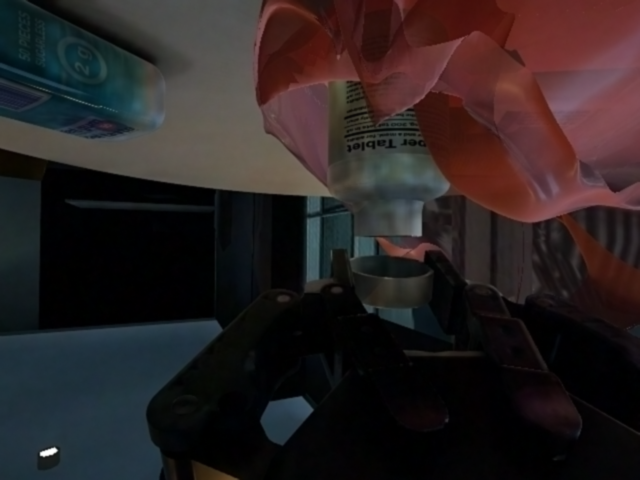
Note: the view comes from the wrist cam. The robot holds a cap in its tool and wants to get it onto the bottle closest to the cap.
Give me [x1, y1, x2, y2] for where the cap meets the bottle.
[310, 200, 460, 350]
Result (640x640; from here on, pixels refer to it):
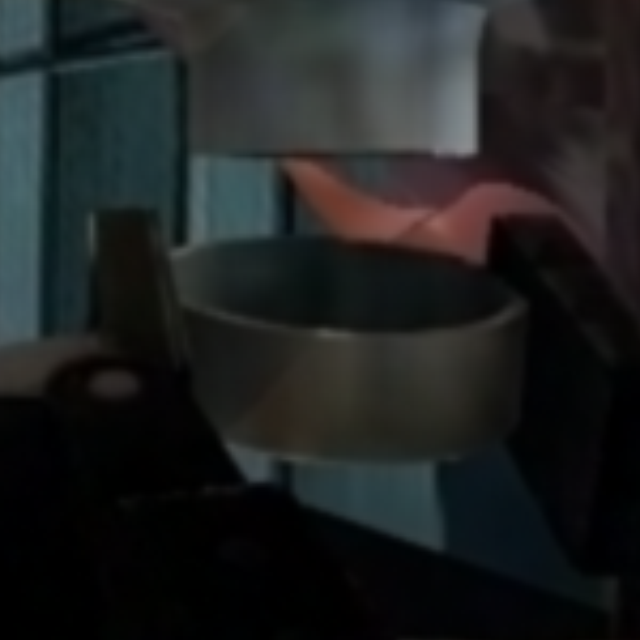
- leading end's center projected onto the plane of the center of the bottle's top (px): [333, 153]

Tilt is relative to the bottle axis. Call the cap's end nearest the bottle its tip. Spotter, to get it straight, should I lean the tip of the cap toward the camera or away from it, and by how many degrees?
Away from the camera, 12°

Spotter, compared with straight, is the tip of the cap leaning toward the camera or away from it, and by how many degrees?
Toward the camera, 12°
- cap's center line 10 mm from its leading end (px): [328, 371]
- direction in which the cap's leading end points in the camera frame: [0.02, -0.98, -0.20]
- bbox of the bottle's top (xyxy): [190, 151, 475, 158]
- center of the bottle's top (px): [330, 155]

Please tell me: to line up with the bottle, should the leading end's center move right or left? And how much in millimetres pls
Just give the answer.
0 mm
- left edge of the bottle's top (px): [188, 156]

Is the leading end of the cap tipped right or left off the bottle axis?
right

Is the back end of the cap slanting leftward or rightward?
It slants leftward.
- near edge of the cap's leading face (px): [331, 335]
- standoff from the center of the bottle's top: 13 mm
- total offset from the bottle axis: 7 mm
